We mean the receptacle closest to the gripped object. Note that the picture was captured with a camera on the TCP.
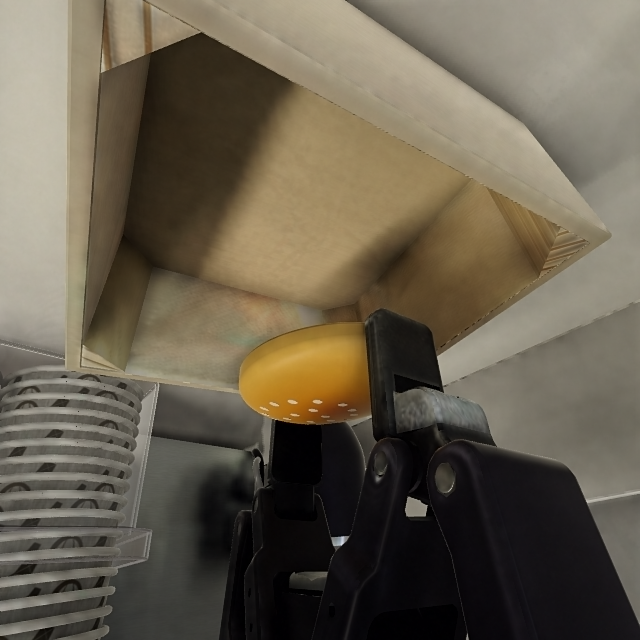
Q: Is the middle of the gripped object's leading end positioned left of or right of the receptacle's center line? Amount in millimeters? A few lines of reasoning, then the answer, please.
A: Leading end at [331, 365], receptacle at [302, 313]
Gap along the axis ≈ 6.0 mm
Pushed straight in, it lands at [329, 351]
Its miss has a component of 23.1 px right
Scale that way ≈ 2.77 px/mm
Offset = 23.1 / 2.77 = 8.3 mm
So: right, 8.3 mm

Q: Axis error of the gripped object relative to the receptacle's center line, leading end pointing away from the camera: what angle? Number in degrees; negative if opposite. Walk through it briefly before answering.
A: Leading end at [331, 365]
10 mm back along its center line: [334, 390]
If it were straight, that would be at [334, 389]
The difference has a component of 0.9 px away from the camera
At about 1.15 px/mm, that's 0.9 / 1.15 = 0.8 mm
Its tail end leans asin(0.8 / 10) = 5° that way, so its leading end points towards the camera
So: -5

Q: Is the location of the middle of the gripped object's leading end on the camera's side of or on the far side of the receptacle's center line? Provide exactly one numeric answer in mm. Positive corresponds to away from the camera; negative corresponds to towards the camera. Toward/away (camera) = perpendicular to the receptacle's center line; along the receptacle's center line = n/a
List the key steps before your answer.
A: Leading end at [331, 365], receptacle at [302, 313]
Gap along the axis ≈ 6.0 mm
Pushed straight in, it lands at [329, 351]
Its miss has a component of 41.2 px away from the camera
Scale that way ≈ 1.52 px/mm
Offset = 41.2 / 1.52 = 27.1 mm
So: 27.1
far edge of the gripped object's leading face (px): [332, 395]
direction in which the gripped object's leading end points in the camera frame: [-0.10, -0.85, 0.51]
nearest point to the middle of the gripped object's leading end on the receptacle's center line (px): [303, 328]
